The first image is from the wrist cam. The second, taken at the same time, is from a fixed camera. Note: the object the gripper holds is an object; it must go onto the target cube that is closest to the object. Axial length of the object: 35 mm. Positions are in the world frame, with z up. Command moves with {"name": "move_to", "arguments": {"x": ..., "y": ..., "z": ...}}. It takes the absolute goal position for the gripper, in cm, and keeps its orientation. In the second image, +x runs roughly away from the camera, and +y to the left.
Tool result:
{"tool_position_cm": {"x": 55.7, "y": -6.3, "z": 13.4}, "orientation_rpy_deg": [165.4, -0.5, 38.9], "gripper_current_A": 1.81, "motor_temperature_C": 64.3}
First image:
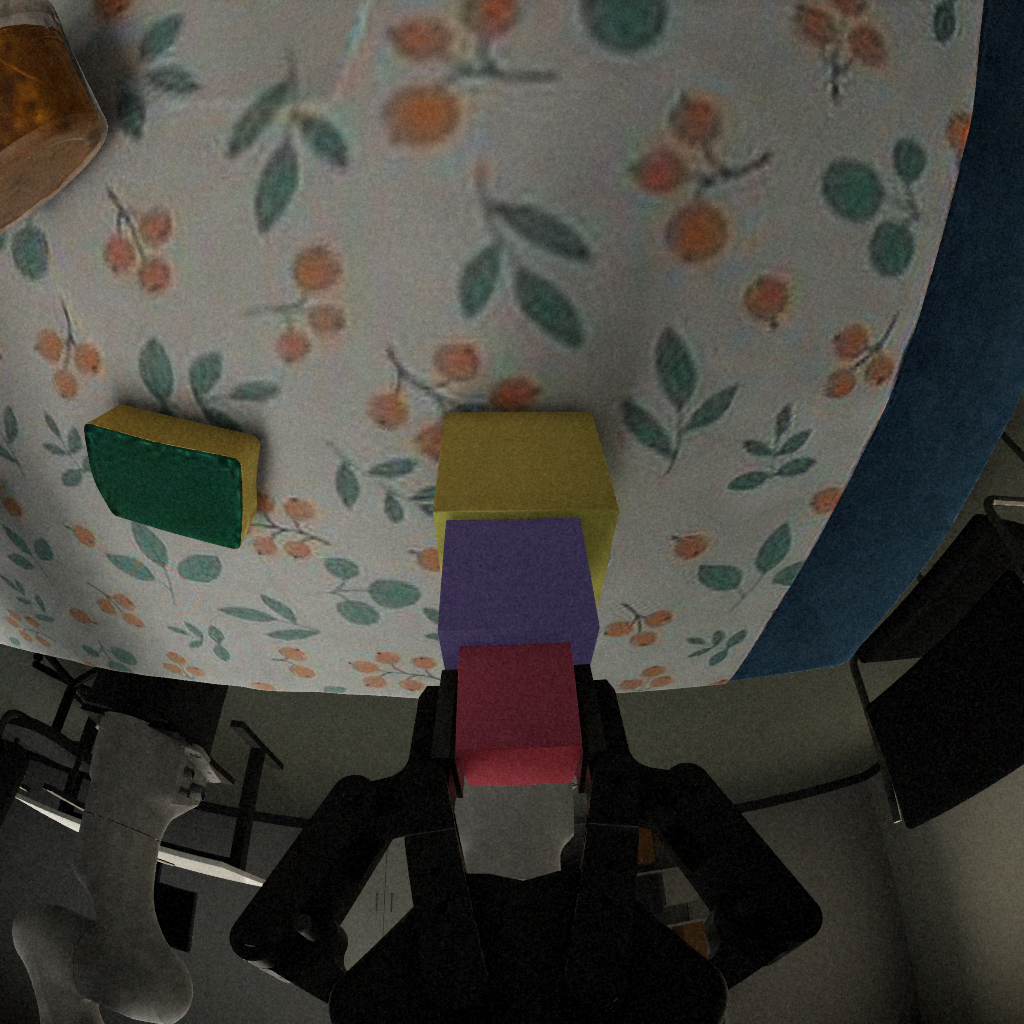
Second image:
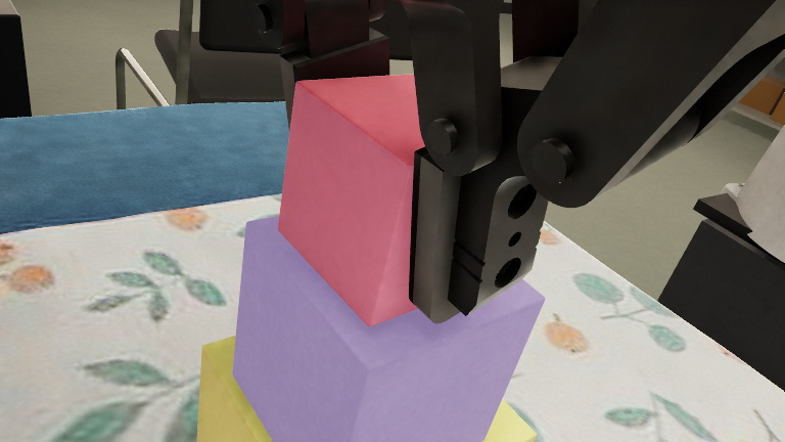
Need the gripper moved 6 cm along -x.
{"name": "move_to", "arguments": {"x": 49.7, "y": -6.3, "z": 13.4}}

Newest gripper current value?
1.81 A

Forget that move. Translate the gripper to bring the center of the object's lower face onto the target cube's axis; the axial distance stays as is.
{"name": "move_to", "arguments": {"x": 56.0, "y": -6.6, "z": 13.4}}
